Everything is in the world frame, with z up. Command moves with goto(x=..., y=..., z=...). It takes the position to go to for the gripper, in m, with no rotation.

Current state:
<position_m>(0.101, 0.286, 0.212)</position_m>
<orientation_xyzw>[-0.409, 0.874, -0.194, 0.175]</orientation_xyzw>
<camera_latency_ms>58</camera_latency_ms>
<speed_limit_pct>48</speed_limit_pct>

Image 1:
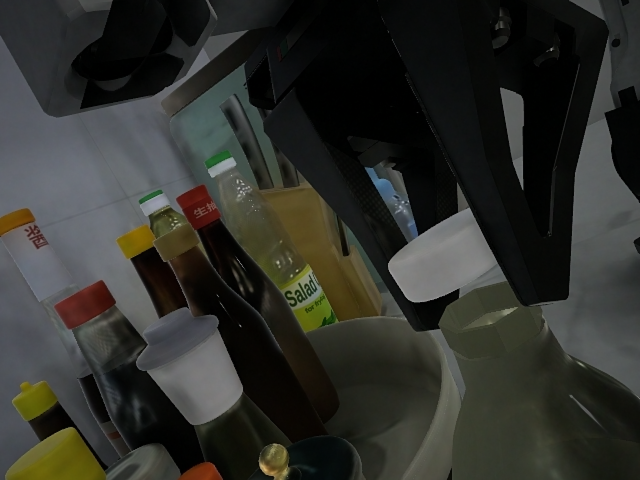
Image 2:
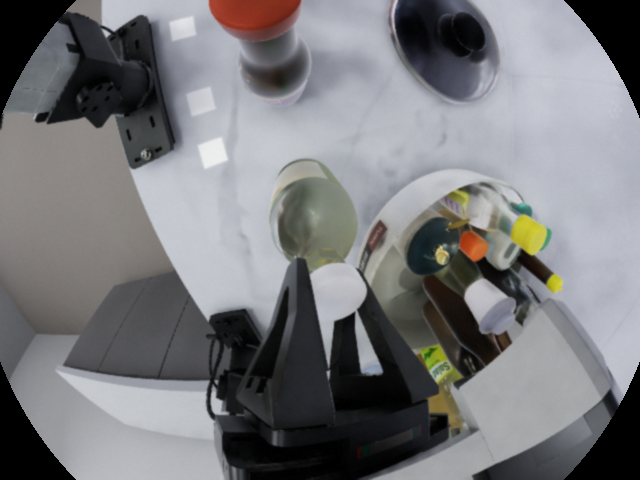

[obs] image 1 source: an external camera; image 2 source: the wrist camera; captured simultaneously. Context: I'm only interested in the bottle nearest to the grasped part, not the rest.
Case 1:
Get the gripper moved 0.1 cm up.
goto(x=0.101, y=0.286, z=0.213)
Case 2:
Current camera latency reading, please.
58 ms
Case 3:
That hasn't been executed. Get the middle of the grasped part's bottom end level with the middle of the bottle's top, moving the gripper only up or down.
goto(x=0.101, y=0.286, z=0.200)
